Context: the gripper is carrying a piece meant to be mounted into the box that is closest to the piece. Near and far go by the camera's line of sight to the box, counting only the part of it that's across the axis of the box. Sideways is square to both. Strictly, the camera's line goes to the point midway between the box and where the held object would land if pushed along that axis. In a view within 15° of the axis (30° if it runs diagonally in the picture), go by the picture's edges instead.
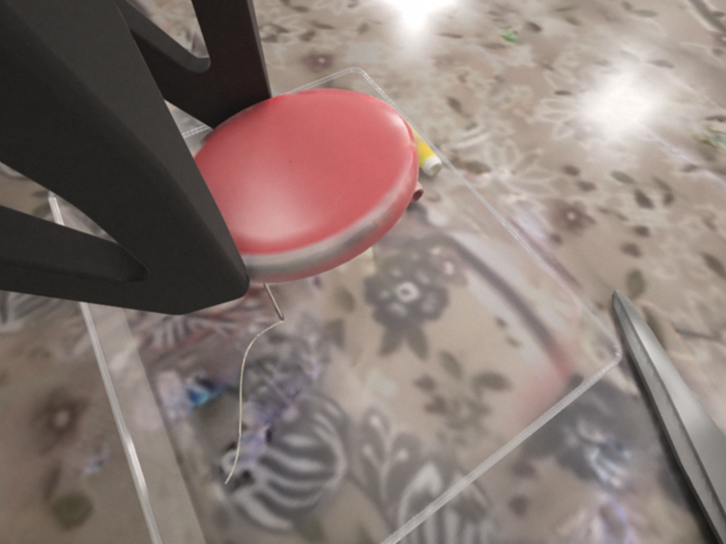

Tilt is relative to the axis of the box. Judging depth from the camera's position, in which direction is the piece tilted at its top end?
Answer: Away from the camera's position
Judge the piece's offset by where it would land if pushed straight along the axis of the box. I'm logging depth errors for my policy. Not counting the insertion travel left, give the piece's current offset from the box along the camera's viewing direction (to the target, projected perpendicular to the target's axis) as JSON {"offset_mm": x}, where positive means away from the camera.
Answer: {"offset_mm": 9}
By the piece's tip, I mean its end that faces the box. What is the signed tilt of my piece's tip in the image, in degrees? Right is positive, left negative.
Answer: 7°
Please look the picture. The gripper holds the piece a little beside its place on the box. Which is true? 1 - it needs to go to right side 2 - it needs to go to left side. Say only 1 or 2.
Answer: 2
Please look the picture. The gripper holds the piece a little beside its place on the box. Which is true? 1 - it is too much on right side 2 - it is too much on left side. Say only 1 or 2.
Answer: 1
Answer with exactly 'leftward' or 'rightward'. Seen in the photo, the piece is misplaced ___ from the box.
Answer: rightward
